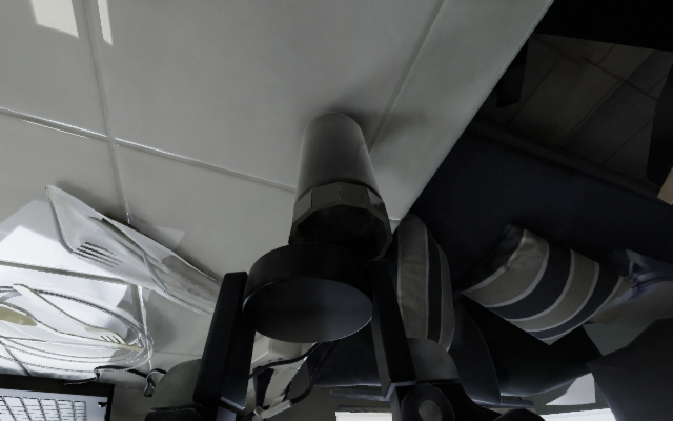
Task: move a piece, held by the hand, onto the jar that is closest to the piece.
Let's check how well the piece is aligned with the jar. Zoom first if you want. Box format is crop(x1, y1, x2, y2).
crop(170, 120, 450, 400)
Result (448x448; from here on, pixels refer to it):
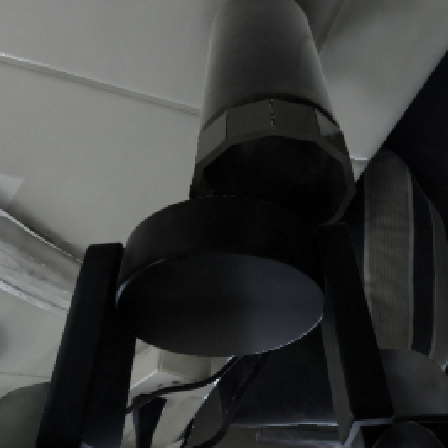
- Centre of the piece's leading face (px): (224, 260)
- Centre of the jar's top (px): (273, 194)
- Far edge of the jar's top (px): (271, 246)
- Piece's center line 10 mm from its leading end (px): (223, 300)
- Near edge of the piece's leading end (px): (218, 194)
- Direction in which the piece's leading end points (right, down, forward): [-0.06, -0.65, 0.76]
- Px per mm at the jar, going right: 4.2
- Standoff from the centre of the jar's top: 9.7 mm
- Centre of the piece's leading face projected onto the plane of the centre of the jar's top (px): (225, 227)
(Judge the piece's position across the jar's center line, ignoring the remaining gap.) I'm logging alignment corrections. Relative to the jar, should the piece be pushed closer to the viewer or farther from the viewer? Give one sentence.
It should be pushed closer to the viewer.
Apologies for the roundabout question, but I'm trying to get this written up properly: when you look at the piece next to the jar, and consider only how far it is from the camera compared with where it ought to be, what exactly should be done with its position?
Move it closer to the camera
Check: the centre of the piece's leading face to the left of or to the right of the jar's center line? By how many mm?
Left, 11.8 mm
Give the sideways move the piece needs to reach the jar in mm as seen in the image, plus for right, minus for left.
+11.8 mm
